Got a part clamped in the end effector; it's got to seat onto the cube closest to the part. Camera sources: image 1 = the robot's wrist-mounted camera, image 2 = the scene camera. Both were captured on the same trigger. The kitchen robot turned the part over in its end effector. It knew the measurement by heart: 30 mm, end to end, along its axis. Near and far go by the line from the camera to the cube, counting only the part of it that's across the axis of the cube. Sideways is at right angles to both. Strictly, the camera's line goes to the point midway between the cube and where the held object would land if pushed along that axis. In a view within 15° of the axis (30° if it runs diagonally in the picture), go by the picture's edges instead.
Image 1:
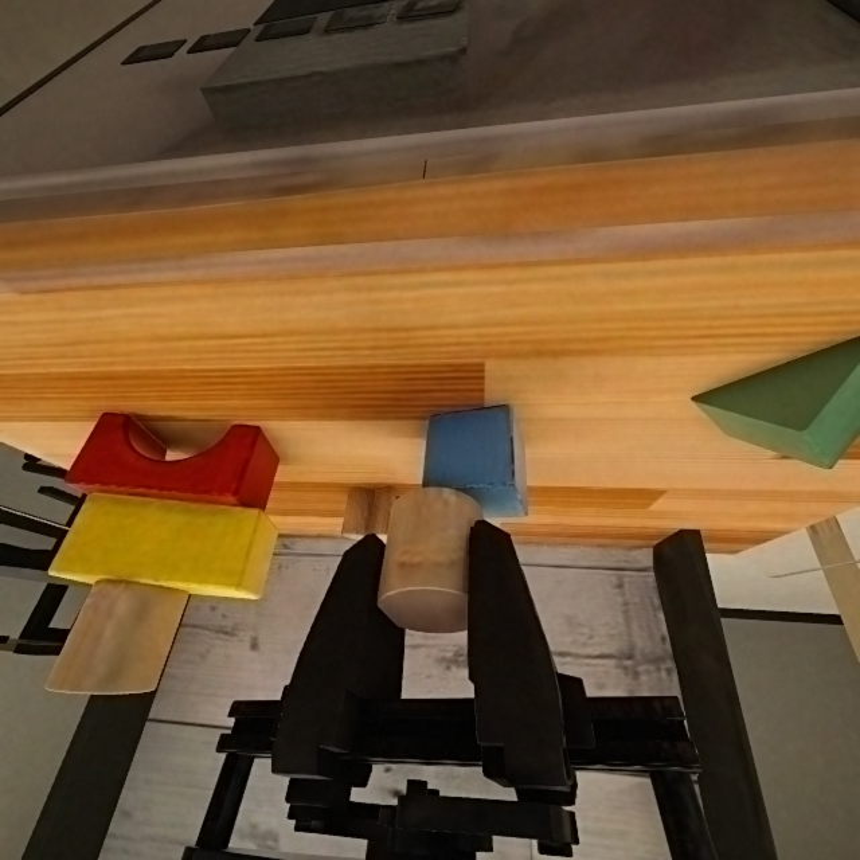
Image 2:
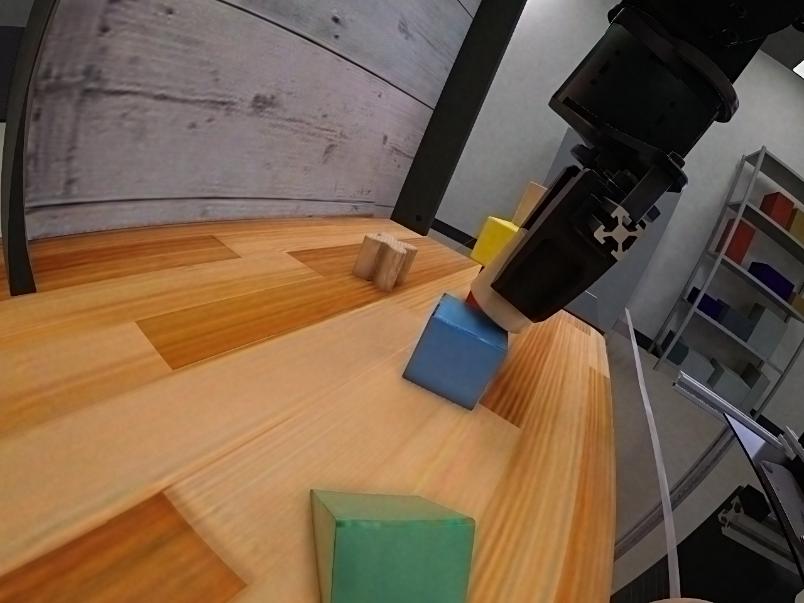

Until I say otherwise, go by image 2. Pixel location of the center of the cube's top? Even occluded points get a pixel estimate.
(474, 319)
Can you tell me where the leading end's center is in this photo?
(497, 307)
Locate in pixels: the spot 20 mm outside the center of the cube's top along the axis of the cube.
(497, 273)
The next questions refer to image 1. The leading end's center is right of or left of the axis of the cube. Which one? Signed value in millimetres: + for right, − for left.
-13.0
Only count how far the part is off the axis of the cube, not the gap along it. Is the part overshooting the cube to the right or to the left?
left
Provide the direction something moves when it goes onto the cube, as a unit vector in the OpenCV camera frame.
[0.07, -0.86, 0.50]
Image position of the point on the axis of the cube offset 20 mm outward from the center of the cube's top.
(477, 568)
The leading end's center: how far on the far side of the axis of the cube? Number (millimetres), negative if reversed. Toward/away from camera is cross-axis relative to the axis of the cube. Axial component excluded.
-3.3
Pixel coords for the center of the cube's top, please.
(477, 505)
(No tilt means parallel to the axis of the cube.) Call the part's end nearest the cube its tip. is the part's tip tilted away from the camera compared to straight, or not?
yes
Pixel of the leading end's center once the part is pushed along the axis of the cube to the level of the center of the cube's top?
(438, 499)
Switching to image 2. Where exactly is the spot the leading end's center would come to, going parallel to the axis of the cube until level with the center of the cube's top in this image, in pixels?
(491, 317)
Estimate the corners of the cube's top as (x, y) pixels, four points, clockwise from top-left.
(444, 291), (509, 323), (509, 352), (430, 314)
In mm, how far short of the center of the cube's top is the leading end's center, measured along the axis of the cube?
4.9 mm
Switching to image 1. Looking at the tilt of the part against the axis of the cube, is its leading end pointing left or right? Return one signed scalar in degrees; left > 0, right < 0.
0.9
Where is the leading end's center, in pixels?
(437, 514)
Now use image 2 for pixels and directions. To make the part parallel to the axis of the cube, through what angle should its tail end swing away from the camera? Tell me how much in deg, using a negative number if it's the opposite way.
4.3
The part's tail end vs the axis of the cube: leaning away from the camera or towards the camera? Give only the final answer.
towards
